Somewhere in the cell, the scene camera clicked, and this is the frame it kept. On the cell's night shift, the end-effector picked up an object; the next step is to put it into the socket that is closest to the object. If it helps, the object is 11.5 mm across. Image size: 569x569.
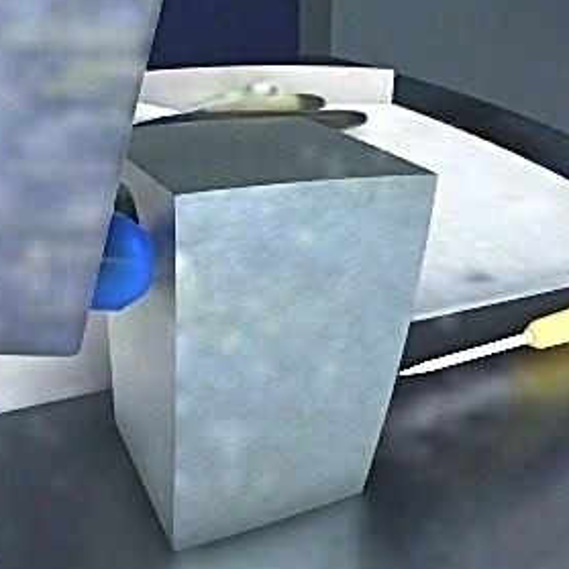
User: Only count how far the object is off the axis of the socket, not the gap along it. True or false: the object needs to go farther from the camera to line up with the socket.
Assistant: True
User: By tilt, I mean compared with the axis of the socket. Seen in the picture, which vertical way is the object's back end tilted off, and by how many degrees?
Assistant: Up, 12°
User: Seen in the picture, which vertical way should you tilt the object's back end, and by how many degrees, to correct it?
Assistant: Down, 12°
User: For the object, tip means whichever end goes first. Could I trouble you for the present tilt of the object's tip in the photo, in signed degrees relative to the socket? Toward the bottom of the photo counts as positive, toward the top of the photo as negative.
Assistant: +12°
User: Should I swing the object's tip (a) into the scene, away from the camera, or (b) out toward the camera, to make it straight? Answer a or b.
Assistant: b
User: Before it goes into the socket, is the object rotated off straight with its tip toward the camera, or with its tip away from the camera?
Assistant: It's rotated with its tip away from the camera.
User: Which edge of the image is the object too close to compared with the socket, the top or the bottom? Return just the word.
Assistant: bottom
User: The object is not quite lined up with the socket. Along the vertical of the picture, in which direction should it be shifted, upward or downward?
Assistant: Upward
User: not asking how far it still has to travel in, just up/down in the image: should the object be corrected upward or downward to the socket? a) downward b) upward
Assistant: b
